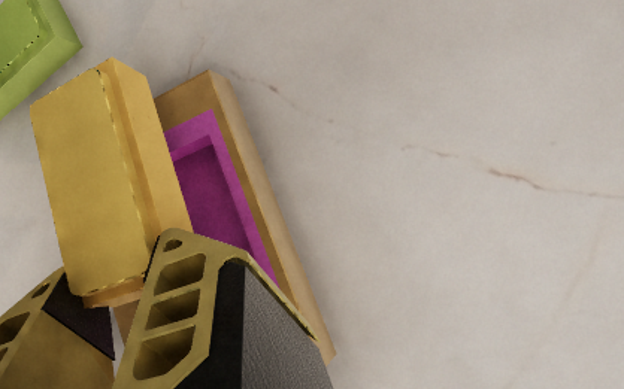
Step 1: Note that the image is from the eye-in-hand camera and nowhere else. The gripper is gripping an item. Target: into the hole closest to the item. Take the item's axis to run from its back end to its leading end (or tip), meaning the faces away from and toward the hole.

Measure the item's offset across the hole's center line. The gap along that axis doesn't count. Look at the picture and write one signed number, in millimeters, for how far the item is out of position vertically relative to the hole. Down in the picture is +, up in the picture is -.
-18.4 mm
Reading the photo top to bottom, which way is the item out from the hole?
Toward the top
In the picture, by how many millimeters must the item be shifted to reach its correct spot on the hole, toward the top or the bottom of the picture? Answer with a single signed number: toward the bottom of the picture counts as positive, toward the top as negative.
+18.4 mm
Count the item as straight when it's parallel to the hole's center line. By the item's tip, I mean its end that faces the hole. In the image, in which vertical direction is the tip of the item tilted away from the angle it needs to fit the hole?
Down
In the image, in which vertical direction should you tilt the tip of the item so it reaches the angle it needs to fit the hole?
Up
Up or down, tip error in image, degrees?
Down 6°
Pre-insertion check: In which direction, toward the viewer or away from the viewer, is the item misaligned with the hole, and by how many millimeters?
Away from the viewer, 6.6 mm
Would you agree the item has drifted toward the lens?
No
